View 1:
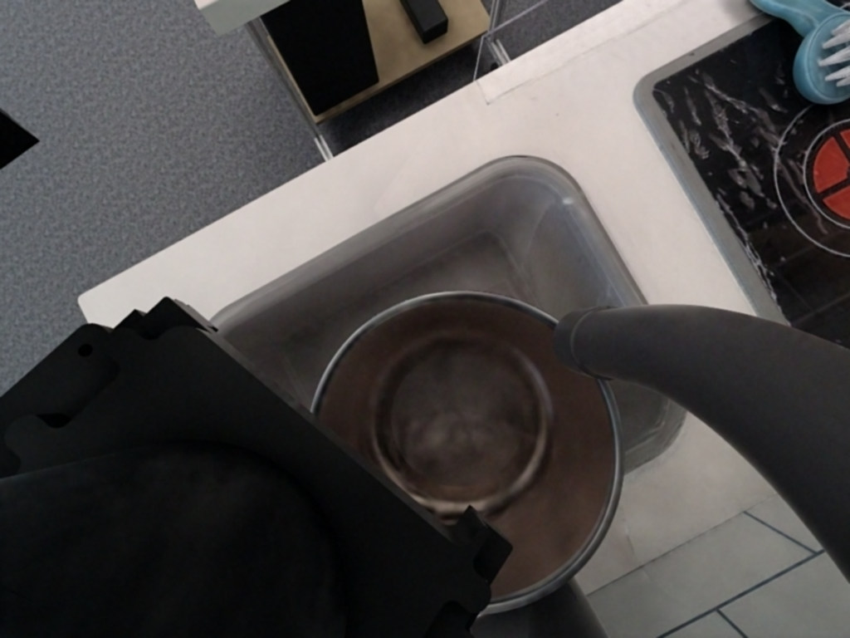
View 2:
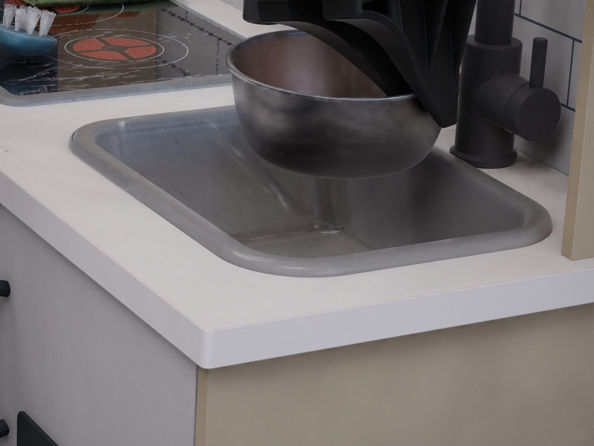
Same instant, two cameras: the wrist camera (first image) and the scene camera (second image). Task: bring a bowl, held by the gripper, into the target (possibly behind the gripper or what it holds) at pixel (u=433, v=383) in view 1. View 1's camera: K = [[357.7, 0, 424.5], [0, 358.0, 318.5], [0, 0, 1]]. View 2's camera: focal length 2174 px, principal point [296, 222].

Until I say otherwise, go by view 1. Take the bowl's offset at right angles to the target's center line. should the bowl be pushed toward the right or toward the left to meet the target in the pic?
toward the left

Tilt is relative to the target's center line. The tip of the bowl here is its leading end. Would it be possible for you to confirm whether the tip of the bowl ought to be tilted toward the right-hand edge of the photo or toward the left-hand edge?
It ought to be tilted toward the left-hand edge.

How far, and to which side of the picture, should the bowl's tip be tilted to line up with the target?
1.6° to the left

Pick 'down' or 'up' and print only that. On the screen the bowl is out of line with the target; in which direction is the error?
down

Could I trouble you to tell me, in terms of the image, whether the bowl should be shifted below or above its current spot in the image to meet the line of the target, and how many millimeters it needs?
Above, 17 mm

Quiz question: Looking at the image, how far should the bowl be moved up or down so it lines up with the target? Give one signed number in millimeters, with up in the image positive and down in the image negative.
+17 mm
